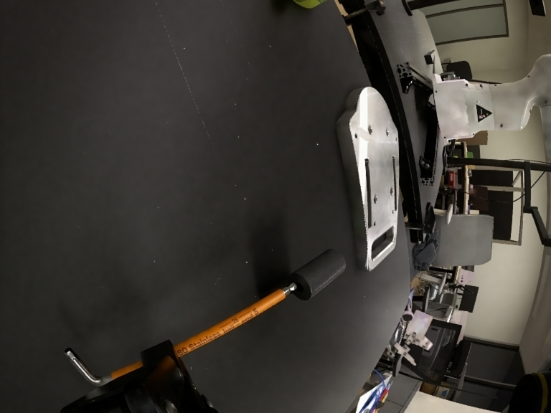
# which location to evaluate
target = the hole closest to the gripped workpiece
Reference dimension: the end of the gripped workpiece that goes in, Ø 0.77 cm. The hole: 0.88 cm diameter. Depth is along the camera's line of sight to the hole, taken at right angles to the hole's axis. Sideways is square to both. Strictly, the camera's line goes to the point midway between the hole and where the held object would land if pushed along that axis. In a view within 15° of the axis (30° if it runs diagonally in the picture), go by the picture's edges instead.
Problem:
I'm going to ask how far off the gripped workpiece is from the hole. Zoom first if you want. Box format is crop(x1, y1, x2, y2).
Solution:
crop(230, 230, 330, 330)
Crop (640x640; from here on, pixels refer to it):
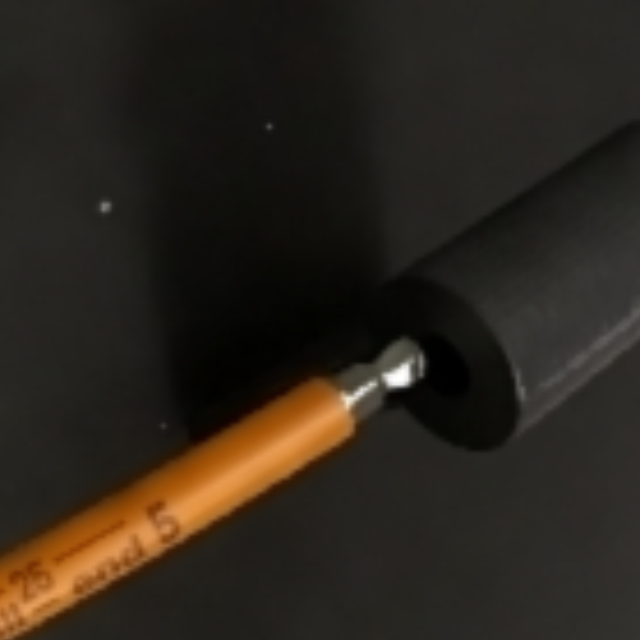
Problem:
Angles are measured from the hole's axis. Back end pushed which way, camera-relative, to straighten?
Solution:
Toward the camera.
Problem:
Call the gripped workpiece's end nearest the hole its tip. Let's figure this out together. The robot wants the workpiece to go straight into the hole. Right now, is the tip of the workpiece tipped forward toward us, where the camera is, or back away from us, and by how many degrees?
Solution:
Forward toward us, 9.5 degrees.
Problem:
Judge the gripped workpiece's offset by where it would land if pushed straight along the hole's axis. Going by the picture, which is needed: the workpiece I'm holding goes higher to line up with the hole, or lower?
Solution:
lower
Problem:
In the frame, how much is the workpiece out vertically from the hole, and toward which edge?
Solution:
2.9 mm, toward the top edge
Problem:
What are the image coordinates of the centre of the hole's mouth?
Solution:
[441, 365]
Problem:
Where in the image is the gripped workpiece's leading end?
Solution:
[415, 353]
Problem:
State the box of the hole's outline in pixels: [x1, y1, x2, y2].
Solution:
[413, 332, 470, 398]
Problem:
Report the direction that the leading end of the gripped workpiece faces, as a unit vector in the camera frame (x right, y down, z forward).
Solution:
[0.80, -0.34, 0.50]
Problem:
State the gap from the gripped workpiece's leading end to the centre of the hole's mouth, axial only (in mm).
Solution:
2.7
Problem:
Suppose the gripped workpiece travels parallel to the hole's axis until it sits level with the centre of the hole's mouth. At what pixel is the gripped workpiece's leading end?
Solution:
[431, 342]
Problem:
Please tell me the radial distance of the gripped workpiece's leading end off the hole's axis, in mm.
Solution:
3.1
